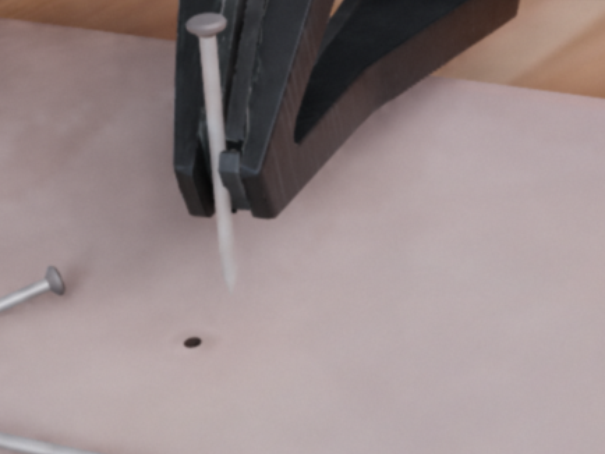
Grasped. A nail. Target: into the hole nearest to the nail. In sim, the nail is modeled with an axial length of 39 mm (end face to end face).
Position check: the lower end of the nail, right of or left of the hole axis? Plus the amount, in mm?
right, 6.3 mm

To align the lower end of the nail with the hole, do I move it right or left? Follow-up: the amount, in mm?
left, 6.3 mm
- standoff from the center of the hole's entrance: 7.1 mm
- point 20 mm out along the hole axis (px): [165, 215]
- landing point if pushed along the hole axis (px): [239, 337]
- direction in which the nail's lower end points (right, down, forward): [0.12, 0.86, 0.49]
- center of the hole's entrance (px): [192, 342]
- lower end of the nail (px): [231, 294]
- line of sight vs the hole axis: 55.7°
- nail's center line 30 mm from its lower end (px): [212, 84]
